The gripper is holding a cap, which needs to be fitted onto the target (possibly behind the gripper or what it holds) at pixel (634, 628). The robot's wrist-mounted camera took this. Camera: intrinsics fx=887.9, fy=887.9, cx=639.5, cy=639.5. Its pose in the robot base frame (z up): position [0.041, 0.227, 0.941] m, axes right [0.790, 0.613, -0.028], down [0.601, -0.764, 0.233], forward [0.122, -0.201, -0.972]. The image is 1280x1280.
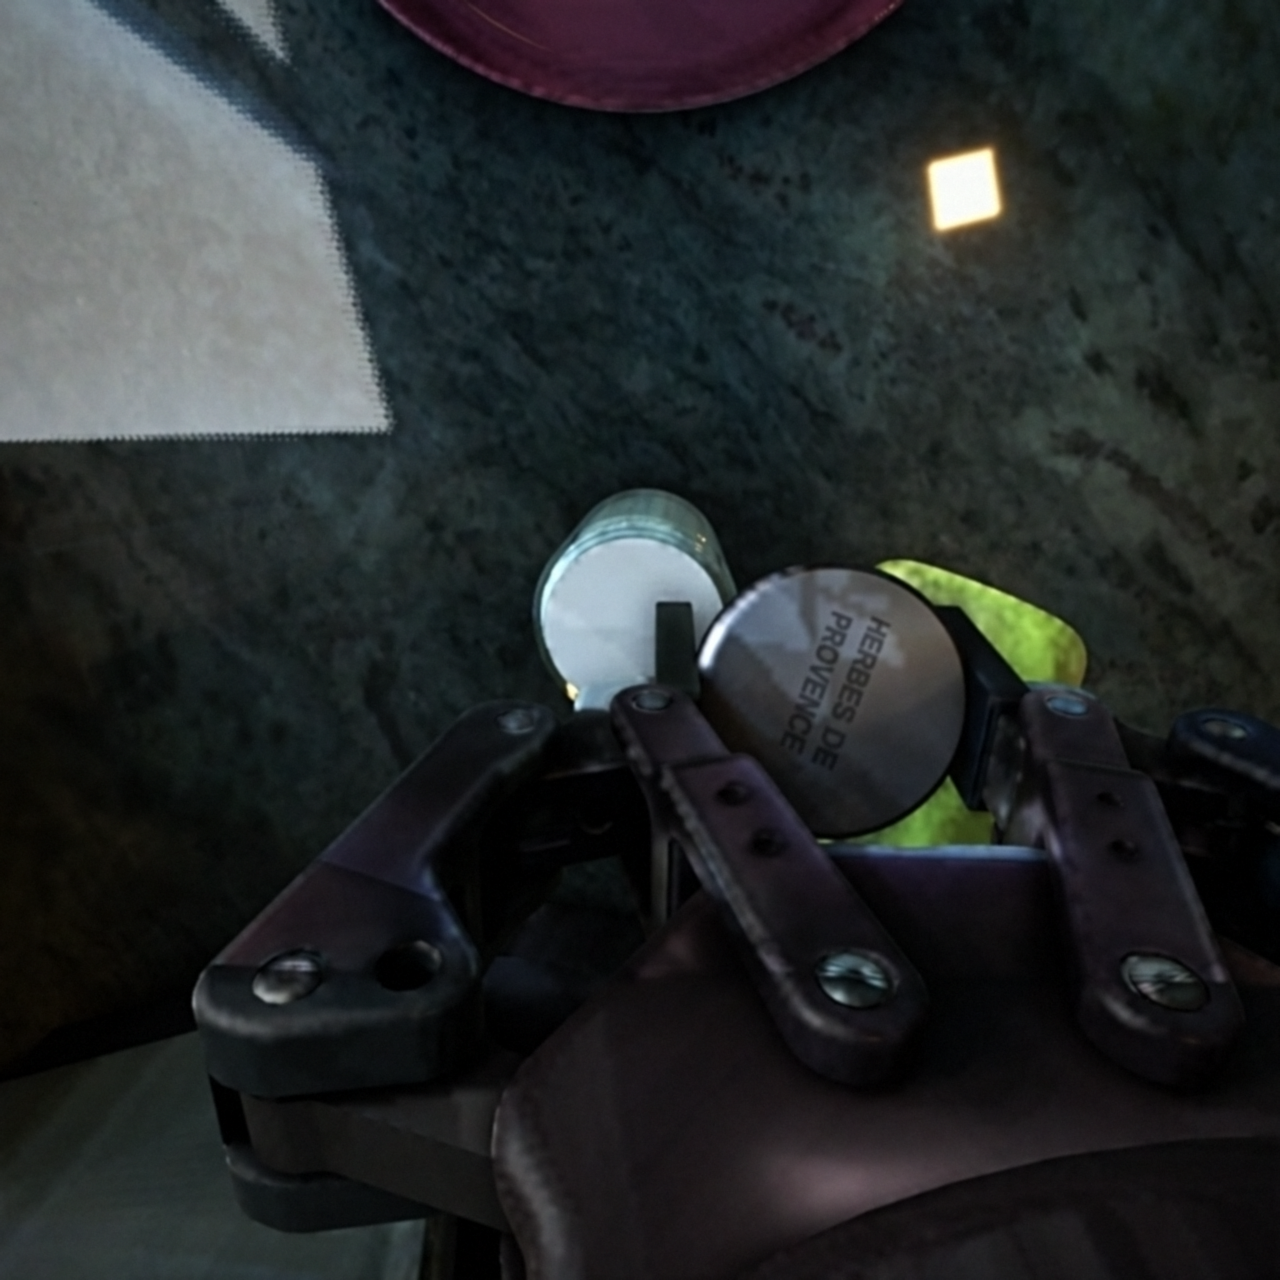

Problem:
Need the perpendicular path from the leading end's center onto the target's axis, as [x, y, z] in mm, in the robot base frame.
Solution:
[-29.4, -15.7, 0.0]

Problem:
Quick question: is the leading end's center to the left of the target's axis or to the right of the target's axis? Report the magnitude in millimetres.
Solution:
33 mm right

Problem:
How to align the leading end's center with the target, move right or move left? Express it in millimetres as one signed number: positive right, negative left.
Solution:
-33

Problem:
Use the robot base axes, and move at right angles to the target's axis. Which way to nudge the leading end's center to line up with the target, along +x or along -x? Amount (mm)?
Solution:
29 mm -x

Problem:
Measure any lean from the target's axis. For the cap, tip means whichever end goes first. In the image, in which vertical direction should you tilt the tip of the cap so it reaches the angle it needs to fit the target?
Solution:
Up

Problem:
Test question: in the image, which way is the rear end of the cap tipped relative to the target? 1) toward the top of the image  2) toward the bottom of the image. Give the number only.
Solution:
1

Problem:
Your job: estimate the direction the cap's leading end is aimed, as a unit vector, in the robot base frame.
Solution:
[0.13, -0.18, -0.98]

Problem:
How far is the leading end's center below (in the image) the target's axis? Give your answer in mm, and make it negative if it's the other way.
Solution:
6

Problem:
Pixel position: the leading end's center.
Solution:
(817, 693)

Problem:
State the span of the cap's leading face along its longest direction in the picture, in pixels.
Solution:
259

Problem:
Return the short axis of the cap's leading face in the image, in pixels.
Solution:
253

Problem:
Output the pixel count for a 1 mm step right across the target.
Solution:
4.9

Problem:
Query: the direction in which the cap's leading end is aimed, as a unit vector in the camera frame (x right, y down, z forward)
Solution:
[0.02, -0.01, 1.00]

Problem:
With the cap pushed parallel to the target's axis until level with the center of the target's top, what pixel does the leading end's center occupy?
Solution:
(795, 656)

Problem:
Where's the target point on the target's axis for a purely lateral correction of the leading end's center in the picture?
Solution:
(629, 660)
